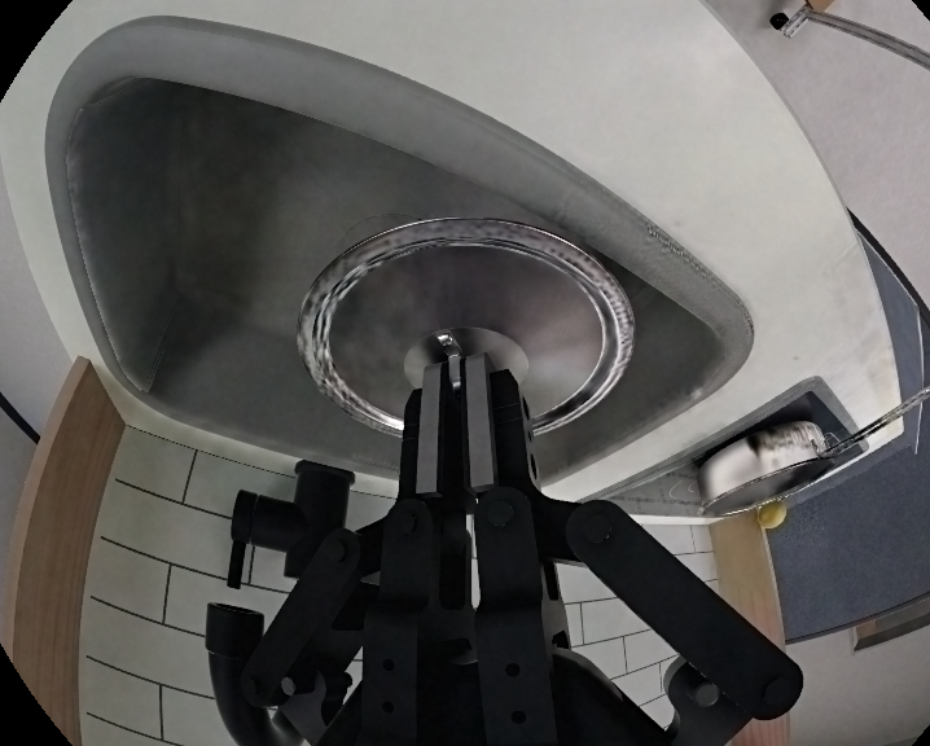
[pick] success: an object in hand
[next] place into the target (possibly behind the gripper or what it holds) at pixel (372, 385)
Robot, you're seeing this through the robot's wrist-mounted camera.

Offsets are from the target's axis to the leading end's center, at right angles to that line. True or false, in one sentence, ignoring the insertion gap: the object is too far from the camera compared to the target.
False, it is not too far from the camera.

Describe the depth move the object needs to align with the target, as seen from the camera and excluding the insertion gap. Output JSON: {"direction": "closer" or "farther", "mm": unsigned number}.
{"direction": "farther", "mm": 23.5}

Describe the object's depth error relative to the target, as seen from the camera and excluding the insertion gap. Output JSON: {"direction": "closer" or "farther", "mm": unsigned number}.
{"direction": "closer", "mm": 23.5}

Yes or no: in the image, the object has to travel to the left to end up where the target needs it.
Yes

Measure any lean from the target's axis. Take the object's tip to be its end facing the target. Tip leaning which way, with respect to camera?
Away from the camera.

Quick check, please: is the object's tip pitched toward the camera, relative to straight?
No
